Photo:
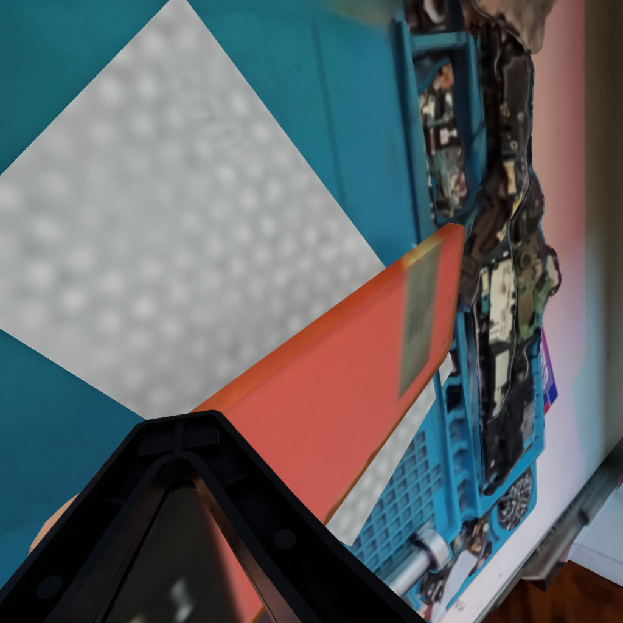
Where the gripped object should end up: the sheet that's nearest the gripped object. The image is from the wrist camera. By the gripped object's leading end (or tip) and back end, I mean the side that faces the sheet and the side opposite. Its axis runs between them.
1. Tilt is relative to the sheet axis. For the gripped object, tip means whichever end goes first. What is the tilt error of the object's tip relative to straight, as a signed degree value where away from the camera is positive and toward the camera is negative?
-19.4°

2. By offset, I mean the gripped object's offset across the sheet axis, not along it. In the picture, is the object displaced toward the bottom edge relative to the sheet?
Yes

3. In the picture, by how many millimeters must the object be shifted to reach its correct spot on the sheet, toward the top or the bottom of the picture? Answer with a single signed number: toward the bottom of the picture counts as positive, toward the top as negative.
-12.4 mm

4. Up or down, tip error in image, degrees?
Up 1.8°

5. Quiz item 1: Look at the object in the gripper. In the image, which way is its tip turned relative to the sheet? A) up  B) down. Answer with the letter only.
A

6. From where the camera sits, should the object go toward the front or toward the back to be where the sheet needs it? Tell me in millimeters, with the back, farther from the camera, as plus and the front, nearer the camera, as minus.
+0.8 mm

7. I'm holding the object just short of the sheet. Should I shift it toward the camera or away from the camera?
I should shift it away from the camera.

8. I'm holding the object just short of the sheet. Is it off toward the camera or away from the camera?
It's off toward the camera.
